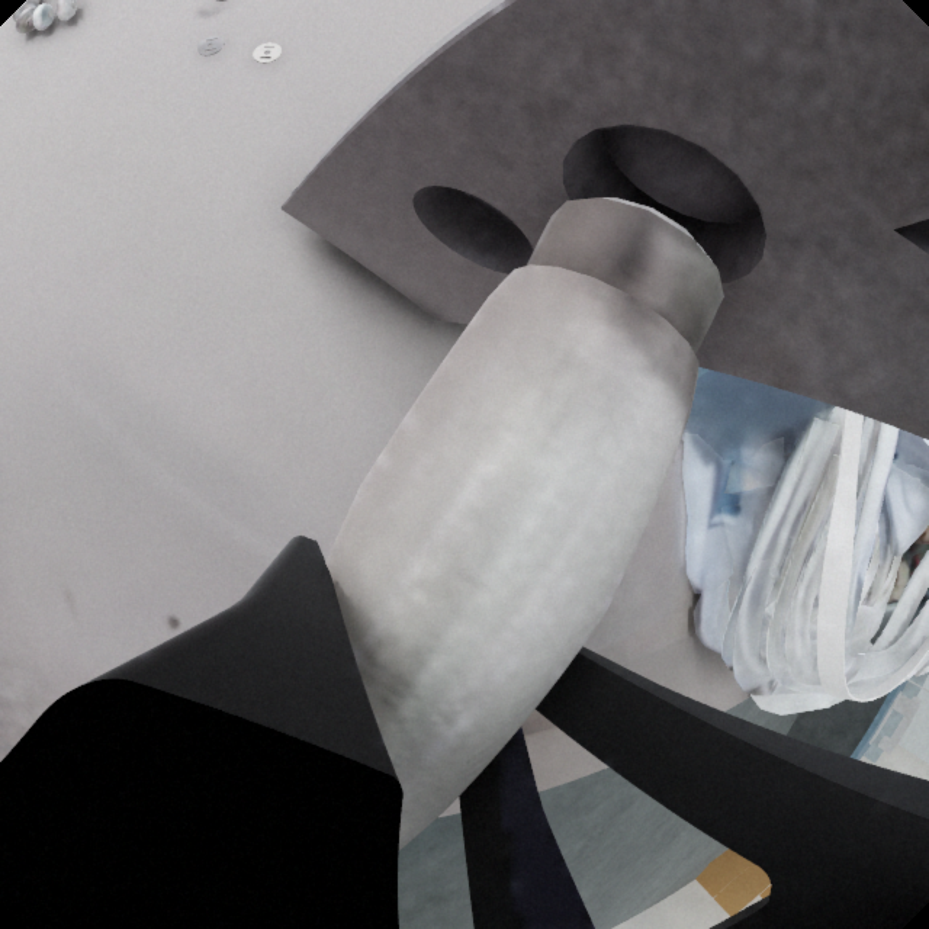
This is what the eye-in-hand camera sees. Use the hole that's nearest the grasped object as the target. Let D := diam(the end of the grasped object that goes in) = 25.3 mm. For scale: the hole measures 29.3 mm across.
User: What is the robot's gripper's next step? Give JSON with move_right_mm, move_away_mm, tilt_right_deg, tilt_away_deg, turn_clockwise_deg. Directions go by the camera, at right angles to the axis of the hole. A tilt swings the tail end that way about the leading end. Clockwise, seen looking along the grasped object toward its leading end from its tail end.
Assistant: {"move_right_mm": 0.1, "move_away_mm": 1.8, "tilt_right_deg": -1, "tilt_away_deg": -4, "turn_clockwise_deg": 0}

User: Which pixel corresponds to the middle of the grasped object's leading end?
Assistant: [641, 248]

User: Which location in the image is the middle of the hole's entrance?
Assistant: [660, 213]

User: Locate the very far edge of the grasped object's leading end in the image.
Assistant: [624, 280]

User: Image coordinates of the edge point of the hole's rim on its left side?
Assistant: [561, 166]

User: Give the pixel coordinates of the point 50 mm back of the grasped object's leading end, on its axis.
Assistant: [446, 612]

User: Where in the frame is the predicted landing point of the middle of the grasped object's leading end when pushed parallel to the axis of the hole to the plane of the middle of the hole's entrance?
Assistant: [663, 205]

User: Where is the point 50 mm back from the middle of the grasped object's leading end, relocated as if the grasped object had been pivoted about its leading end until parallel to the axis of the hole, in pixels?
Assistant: [432, 617]

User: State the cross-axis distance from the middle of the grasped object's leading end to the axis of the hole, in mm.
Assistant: 1.8 mm
